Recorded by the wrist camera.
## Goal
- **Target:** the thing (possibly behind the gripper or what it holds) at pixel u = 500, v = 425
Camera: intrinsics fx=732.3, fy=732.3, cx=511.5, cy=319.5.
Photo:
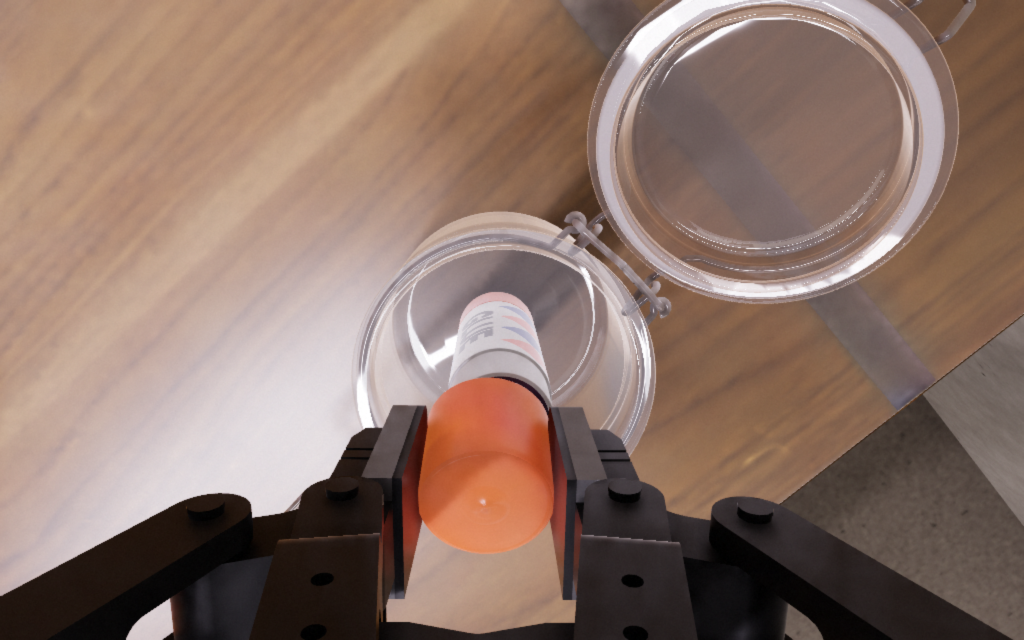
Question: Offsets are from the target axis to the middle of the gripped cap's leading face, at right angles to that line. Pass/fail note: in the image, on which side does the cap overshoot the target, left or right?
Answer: Left

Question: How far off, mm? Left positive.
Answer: 2.7 mm

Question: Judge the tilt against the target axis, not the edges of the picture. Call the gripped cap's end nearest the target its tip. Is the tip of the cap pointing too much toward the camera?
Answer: Yes
